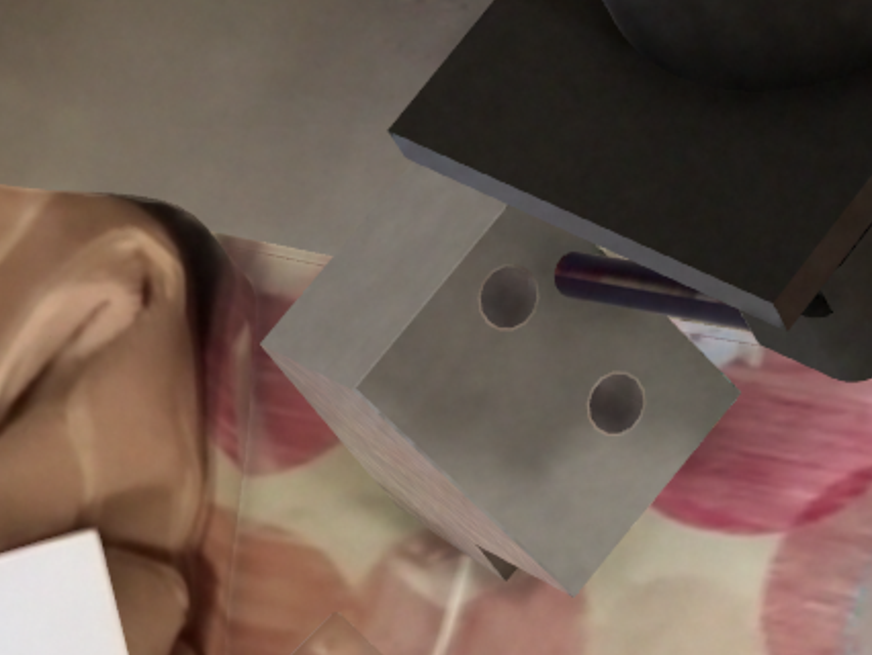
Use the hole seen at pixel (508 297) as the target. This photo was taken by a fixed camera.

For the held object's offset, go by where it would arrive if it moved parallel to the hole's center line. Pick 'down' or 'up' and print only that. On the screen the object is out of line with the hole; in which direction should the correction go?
down

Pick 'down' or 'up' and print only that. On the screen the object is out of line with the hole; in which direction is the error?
up

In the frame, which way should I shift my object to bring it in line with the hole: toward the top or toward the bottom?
bottom

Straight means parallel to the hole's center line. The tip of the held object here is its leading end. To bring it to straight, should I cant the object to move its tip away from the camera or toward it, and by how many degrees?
Tip away from the camera, 3°

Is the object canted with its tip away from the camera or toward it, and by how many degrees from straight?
Tip toward the camera, 3°

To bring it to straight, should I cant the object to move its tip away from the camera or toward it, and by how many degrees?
Tip away from the camera, 3°

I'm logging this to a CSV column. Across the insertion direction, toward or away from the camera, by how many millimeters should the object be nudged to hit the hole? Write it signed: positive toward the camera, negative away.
7.7

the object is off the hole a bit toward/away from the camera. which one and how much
away, 7.7 mm

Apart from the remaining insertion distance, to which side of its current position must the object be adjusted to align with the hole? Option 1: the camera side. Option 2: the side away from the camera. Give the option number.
1

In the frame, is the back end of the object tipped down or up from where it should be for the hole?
up

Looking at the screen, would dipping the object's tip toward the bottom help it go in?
No
